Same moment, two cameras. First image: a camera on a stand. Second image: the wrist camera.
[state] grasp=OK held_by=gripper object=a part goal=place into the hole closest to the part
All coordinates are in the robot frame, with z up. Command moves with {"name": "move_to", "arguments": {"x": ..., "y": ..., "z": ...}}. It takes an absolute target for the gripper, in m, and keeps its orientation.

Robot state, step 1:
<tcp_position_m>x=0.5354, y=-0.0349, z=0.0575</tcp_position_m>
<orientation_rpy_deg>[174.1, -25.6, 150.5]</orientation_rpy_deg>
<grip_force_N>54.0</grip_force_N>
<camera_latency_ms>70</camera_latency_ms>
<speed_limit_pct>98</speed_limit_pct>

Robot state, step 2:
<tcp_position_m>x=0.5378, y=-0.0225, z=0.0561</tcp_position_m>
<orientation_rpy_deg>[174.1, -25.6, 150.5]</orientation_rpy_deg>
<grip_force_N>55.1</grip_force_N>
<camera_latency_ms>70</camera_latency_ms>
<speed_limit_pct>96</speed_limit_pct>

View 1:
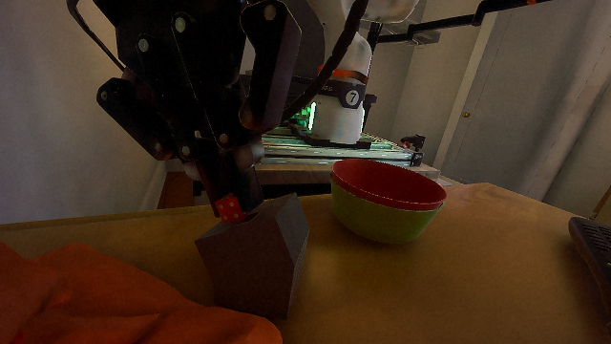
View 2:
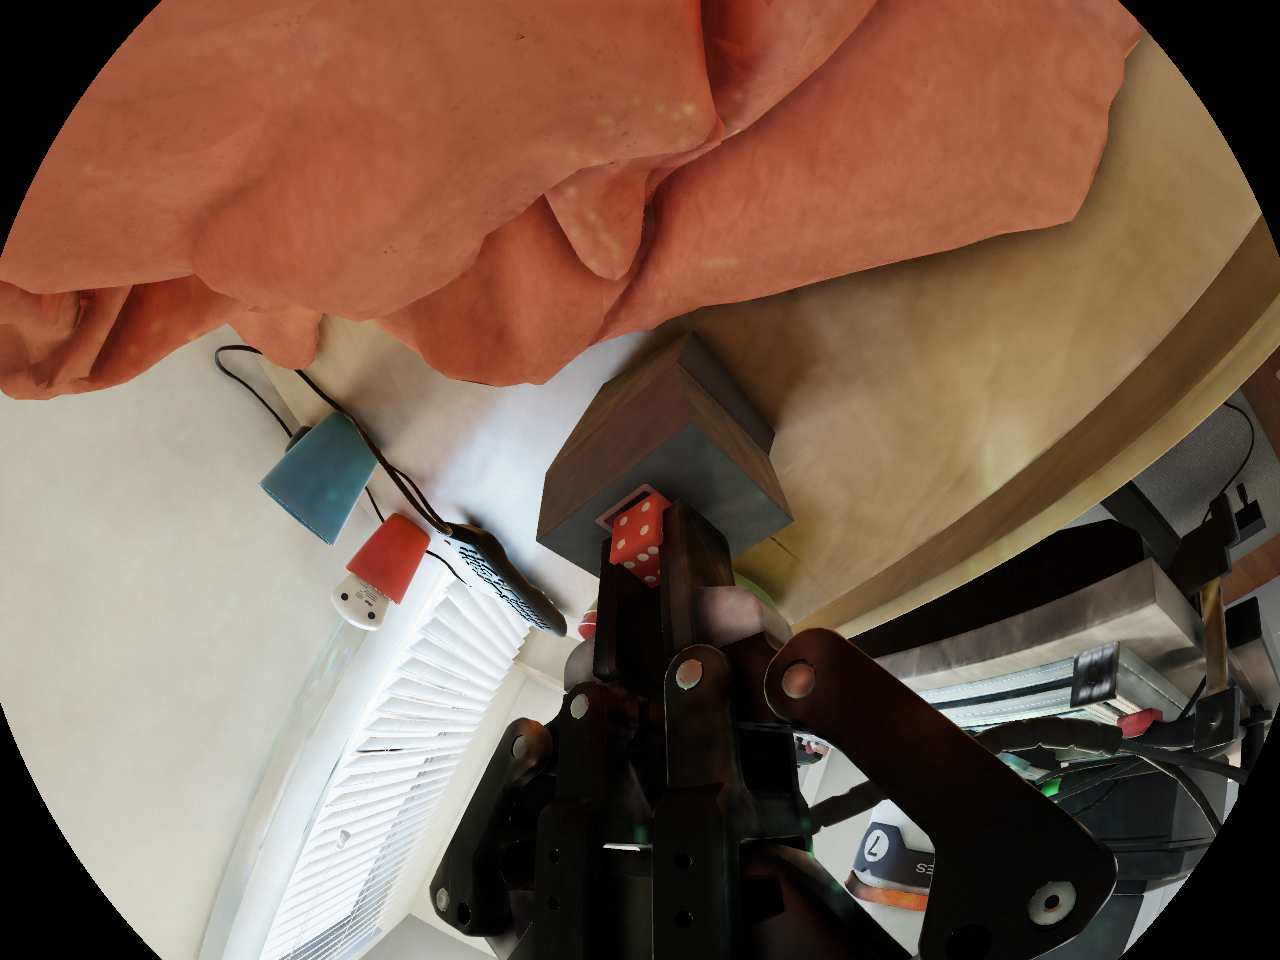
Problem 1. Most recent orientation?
[174.1, -25.6, 150.5]
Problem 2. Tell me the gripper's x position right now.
0.5378
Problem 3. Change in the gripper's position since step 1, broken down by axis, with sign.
x=0.0024, y=0.0124, z=-0.0014
